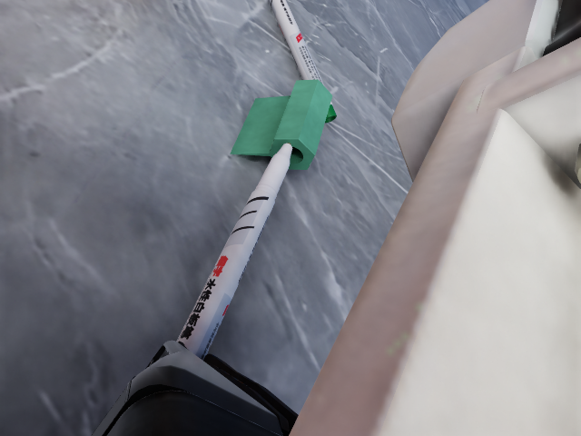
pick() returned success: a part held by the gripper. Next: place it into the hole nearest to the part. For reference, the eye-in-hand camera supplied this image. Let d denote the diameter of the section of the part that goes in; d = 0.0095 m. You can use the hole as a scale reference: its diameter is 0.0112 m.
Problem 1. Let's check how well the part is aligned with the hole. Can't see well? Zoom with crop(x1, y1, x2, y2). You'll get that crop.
crop(250, 100, 350, 200)
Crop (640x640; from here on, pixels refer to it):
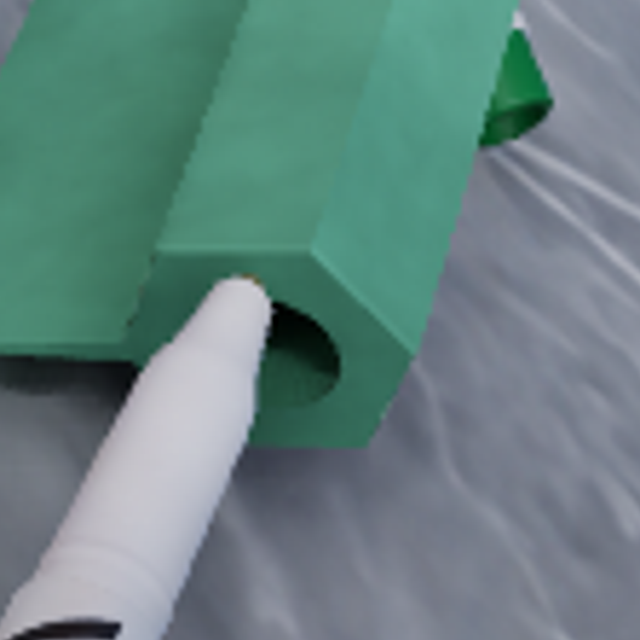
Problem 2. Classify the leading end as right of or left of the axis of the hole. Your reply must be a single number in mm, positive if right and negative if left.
-2.4
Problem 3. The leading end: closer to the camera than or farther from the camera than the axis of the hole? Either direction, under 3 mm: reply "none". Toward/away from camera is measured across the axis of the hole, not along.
Closer
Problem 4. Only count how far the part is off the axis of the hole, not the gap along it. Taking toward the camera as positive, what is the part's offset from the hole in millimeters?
7.4 mm
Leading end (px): (253, 277)
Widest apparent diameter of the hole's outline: 156 px
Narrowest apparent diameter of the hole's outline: 104 px
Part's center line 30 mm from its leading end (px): (100, 601)
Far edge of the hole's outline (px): (247, 401)
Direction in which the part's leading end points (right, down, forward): [0.32, -0.77, 0.55]
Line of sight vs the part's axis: 47°
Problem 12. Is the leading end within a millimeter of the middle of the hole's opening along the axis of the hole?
Yes
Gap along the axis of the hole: 0.4 mm
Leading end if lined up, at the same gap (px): (263, 357)
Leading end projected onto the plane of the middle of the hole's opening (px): (255, 273)
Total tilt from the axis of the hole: 5°
